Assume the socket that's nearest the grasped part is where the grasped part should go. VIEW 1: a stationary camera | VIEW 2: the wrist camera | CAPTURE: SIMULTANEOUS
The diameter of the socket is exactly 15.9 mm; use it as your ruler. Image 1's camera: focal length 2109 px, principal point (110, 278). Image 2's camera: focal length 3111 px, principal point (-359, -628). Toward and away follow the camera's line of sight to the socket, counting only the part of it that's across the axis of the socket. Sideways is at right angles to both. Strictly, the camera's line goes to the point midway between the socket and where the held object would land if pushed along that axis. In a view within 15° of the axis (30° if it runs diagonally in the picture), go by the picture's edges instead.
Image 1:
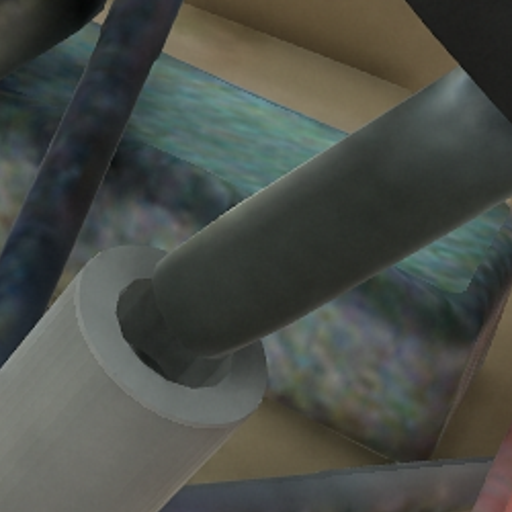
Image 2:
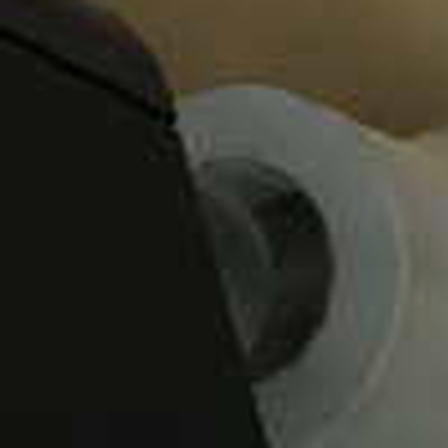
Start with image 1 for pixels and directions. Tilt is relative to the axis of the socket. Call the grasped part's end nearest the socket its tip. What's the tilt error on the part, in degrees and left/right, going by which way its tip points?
14° left
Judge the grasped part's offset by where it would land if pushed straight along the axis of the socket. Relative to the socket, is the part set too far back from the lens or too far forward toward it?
Too far back from the lens, 2 mm.
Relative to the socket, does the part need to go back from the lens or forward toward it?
Forward toward the lens, 2 mm.
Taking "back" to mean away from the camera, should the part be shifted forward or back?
forward
